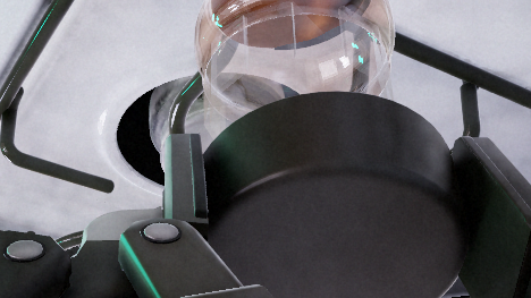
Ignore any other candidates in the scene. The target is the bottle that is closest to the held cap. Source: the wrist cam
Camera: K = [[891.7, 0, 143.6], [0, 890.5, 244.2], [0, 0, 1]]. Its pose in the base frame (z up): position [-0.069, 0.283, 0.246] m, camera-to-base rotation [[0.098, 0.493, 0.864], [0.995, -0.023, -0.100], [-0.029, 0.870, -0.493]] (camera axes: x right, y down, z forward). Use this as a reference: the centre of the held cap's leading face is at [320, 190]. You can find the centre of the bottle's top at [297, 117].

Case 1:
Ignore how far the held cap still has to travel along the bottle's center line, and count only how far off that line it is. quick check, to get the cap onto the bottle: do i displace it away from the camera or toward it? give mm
away from the camera, 20.3 mm
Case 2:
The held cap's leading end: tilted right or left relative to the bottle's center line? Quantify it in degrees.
Left, 1°
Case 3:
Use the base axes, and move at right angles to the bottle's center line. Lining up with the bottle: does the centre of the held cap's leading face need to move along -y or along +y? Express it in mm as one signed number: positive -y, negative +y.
1.5
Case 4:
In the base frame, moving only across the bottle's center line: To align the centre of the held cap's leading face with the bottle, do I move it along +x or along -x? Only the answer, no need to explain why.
+x
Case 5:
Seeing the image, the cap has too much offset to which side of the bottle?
The right
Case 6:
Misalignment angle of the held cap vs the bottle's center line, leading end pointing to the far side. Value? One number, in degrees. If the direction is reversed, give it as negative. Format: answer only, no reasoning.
11
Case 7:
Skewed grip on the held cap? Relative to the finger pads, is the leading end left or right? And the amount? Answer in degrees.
Right, 2°
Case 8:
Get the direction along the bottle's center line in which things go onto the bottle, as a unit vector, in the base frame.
[0.00, 0.00, -1.00]
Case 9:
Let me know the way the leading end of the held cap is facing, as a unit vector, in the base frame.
[0.20, 0.00, -0.98]
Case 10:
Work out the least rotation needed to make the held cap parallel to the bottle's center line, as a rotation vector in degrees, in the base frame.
[0, 11, 0]
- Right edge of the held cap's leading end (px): [453, 177]
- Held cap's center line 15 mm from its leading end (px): [326, 248]
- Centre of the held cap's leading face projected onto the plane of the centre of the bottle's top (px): [309, 57]
